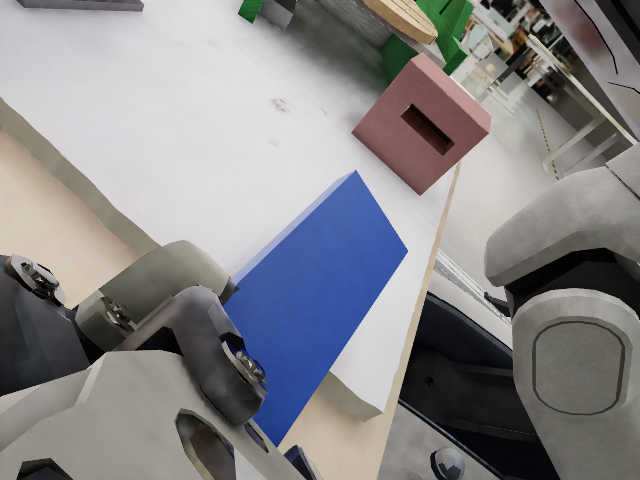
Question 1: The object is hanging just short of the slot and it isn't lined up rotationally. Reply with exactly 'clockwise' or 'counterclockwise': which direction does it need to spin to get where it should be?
counterclockwise
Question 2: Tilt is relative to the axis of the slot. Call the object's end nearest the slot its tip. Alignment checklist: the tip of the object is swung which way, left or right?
right
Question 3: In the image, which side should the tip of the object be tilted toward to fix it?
Left
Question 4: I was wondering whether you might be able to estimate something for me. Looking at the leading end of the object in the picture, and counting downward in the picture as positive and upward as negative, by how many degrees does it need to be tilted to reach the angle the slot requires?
+9°
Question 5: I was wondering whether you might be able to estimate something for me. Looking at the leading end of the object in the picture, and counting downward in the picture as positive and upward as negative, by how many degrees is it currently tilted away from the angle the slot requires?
-9°
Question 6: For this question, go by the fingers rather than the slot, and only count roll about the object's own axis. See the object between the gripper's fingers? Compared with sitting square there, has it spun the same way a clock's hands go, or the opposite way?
It has spun the same way as a clock's hands, by 9°.
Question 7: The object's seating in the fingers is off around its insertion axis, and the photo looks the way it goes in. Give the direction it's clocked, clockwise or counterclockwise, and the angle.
clockwise, 9°
